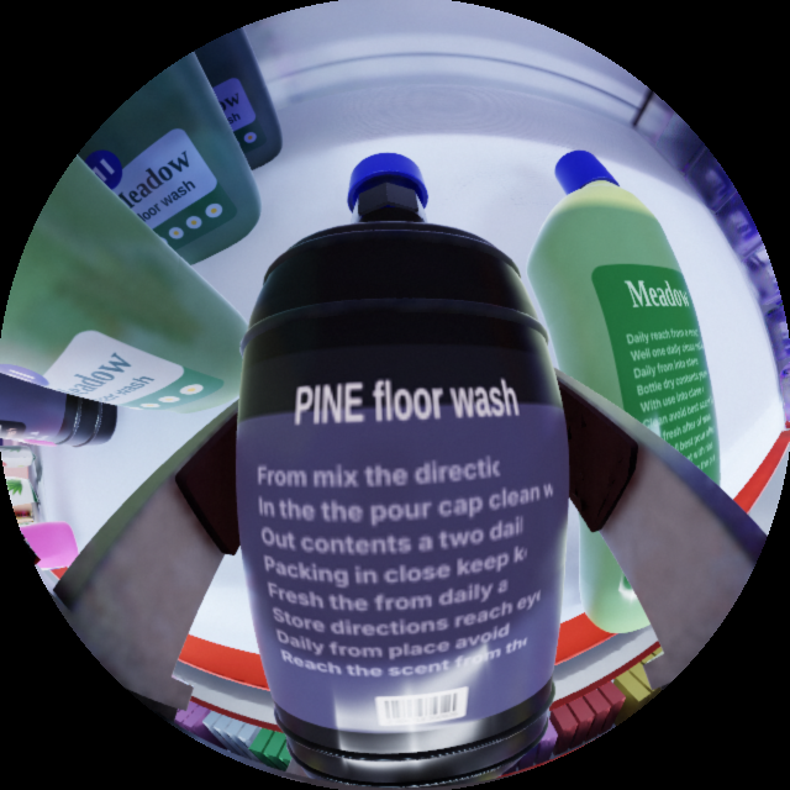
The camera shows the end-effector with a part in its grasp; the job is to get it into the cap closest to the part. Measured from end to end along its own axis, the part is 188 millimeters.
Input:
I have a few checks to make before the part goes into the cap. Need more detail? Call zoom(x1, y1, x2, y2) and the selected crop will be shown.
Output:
zoom(140, 90, 580, 530)
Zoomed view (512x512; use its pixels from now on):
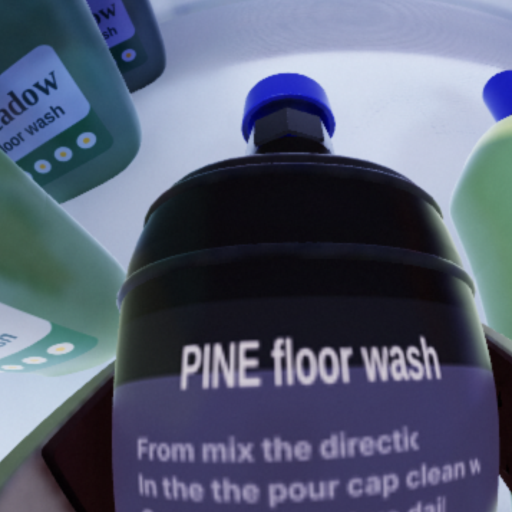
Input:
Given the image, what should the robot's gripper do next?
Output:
Swing the part's back end 9° away from the camera, pivoting on its leading end. Move the part 3 mm away from the camera. Then push it straight in.
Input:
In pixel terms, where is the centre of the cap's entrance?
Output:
[288, 129]
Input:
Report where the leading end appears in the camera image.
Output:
[288, 142]
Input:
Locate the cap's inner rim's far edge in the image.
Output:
[290, 156]
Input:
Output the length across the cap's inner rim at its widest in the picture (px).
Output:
82 px
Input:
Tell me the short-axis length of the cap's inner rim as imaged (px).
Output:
58 px
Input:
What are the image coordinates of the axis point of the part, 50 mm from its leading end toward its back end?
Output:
[296, 266]
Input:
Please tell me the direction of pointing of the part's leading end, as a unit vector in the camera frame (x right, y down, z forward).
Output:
[-0.05, -0.95, 0.31]
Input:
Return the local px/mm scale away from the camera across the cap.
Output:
2.0
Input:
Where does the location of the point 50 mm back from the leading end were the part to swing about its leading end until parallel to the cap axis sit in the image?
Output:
[299, 281]
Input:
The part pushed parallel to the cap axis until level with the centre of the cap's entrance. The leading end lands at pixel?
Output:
[287, 122]
